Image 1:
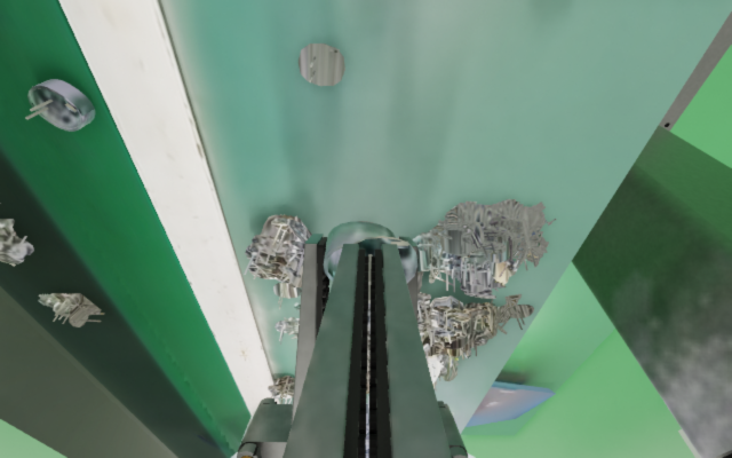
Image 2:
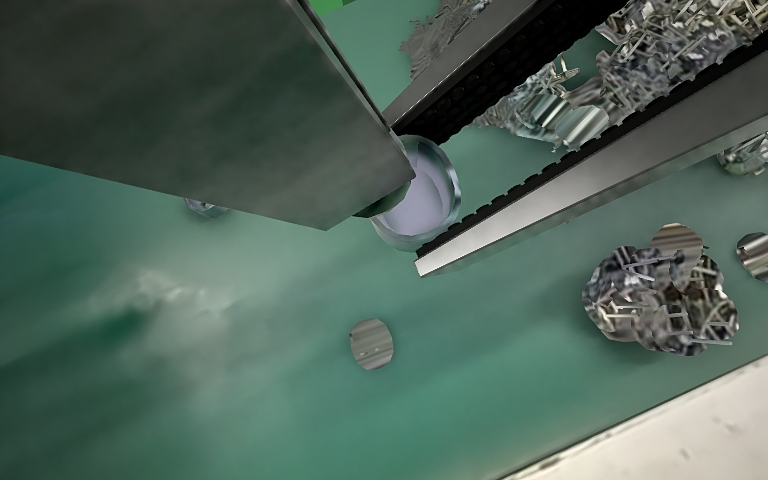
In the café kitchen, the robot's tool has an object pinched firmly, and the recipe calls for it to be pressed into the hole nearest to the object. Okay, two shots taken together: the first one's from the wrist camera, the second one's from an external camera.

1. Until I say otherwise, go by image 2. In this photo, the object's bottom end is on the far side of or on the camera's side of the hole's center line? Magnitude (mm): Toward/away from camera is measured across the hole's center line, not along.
far side, 4.6 mm
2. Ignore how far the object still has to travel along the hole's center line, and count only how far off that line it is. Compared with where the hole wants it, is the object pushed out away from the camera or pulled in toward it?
Pushed out
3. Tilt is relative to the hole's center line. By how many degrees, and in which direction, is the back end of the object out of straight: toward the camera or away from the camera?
5°, toward the camera
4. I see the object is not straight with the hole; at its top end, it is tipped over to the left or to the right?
It is tipped to the left.
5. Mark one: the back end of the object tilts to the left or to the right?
left
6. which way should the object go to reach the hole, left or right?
right
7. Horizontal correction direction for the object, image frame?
right
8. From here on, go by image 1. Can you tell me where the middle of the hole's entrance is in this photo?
(360, 267)
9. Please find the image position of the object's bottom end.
(381, 262)
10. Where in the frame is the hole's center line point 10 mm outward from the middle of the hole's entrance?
(360, 289)
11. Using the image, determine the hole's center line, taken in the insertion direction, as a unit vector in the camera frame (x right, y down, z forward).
[0.00, -0.65, 0.76]
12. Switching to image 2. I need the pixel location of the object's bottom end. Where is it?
(365, 167)
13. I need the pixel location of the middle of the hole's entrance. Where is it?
(409, 186)
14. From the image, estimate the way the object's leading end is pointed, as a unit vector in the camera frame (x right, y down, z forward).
[0.29, 0.13, 0.95]
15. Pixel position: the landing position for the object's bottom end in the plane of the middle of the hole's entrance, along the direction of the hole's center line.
(367, 176)
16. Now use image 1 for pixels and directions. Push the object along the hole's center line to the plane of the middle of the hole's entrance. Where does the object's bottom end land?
(380, 252)
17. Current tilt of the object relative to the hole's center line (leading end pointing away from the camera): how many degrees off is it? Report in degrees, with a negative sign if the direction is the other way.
13
